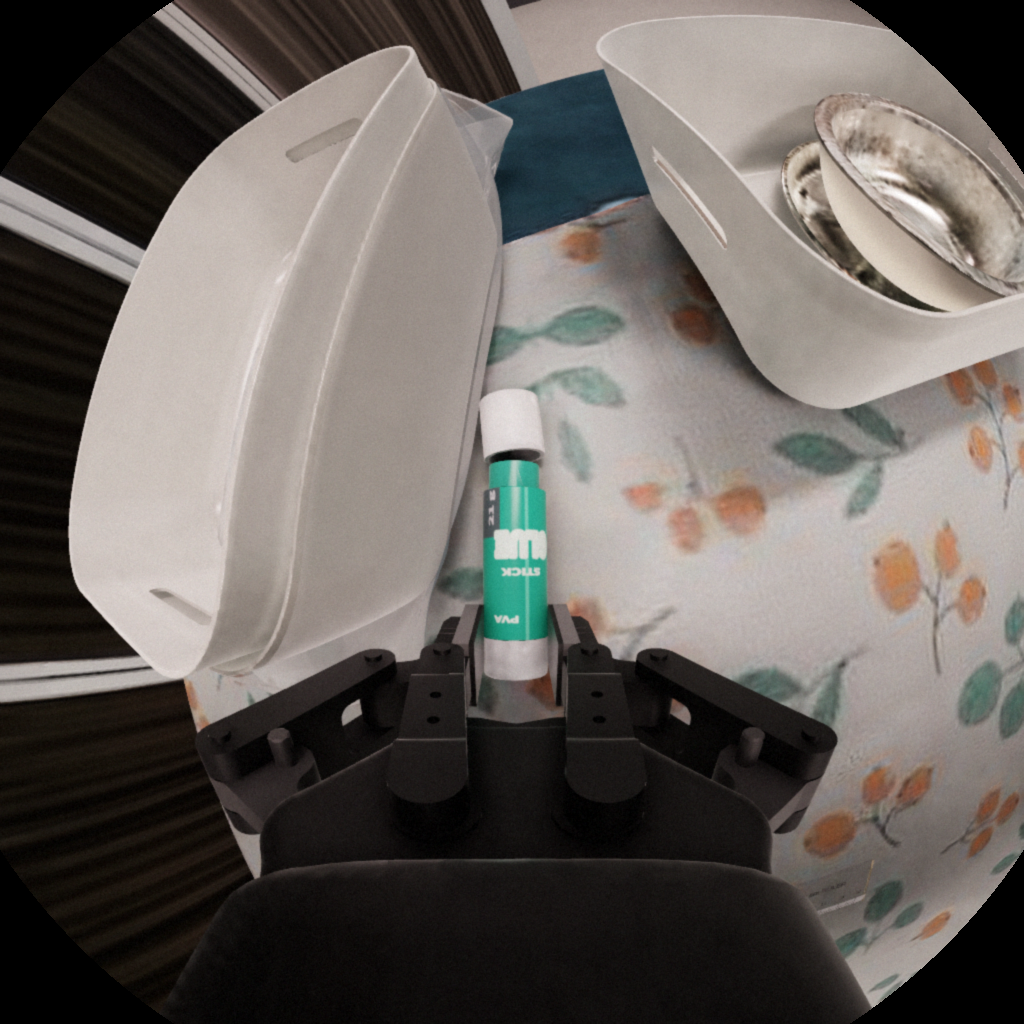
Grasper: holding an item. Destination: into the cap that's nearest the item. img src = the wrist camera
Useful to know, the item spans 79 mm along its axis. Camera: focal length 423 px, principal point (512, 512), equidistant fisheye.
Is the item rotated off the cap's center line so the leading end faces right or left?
right

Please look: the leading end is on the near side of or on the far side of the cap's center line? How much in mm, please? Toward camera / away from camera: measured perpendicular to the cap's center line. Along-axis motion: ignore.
1.9 mm to the near side

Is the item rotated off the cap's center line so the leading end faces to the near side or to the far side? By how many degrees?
0.7 degrees to the far side
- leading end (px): (514, 466)
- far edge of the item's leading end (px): (514, 472)
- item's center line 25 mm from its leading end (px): (514, 530)
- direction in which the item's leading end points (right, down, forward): [-0.01, -0.99, 0.15]
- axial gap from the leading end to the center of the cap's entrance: 4.0 mm
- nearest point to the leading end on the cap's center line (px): (515, 467)
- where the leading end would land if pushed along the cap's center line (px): (513, 456)
